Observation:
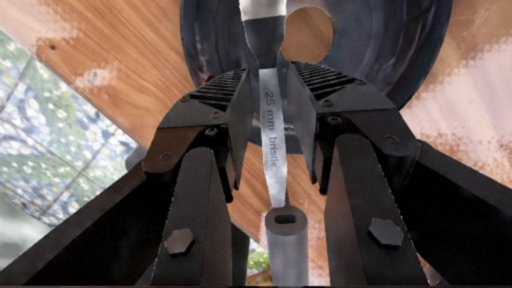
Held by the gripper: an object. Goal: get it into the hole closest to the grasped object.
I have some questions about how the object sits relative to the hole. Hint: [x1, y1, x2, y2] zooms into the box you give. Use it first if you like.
[220, 120, 330, 230]
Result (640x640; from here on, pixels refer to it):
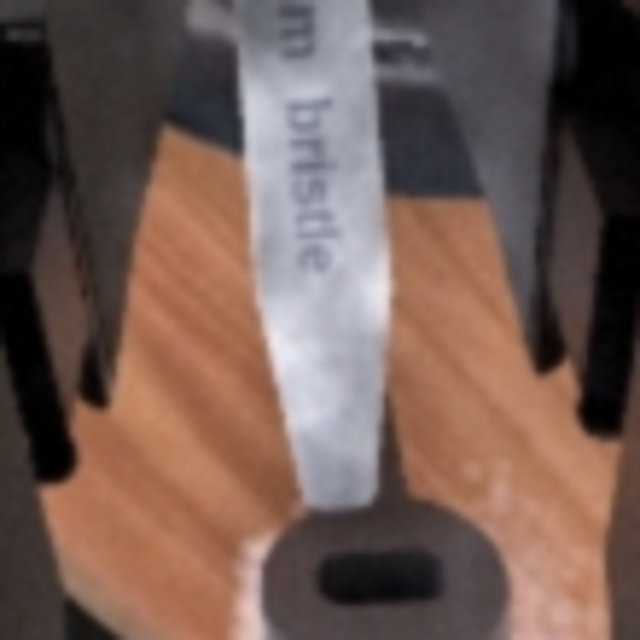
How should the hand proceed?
Shift the object 0.0043 m to the right and 0.0071 m nearer to the camera. Then push it straight in.
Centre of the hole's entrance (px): (381, 576)
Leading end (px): (338, 491)
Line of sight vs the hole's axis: 46 degrees
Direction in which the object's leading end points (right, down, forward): [0.11, 0.90, 0.43]
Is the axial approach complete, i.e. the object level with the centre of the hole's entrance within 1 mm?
No
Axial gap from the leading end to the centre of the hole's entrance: 0.0073 m
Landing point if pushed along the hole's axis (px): (343, 537)
